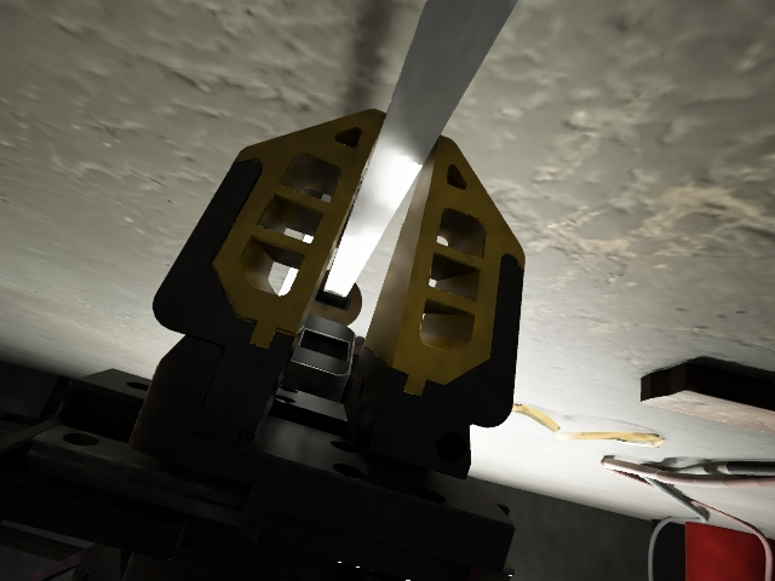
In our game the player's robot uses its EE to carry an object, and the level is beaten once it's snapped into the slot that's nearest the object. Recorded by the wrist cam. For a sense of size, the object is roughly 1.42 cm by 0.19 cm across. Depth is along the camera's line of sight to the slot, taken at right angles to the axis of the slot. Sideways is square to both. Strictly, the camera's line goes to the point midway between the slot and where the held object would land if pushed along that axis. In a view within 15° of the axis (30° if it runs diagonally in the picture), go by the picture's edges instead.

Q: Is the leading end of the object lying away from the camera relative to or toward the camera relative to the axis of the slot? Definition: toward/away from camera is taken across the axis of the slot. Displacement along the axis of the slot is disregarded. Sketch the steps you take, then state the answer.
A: Leading end at (335, 292), slot at (331, 299)
Gap along the axis ≈ 8.6 mm
Pushed straight in, it lands at (332, 297)
Its miss has a component of 2.6 px away from the camera
Scale that way ≈ 1.51 px/mm
Offset = 2.6 / 1.51 = 1.7 mm
Answer: away
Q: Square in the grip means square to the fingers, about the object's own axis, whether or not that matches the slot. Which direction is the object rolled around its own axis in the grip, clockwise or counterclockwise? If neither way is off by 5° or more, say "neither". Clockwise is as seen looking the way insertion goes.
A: neither
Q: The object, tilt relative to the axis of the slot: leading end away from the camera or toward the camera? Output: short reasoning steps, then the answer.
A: If it were straight, the object would be seen about 20° from end-on
It's seen about 15° from end-on
Its rear end leans 20 - 15 = 5° toward the camera, so its leading end points away from the camera
Answer: away
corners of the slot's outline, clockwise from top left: (317, 289), (348, 298), (344, 309), (314, 299)
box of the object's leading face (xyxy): [323, 287, 346, 297]
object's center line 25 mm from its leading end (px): (339, 282)
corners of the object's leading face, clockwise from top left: (324, 287), (346, 294), (345, 297), (323, 290)
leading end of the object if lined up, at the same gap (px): (333, 294)
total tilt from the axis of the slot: 6°
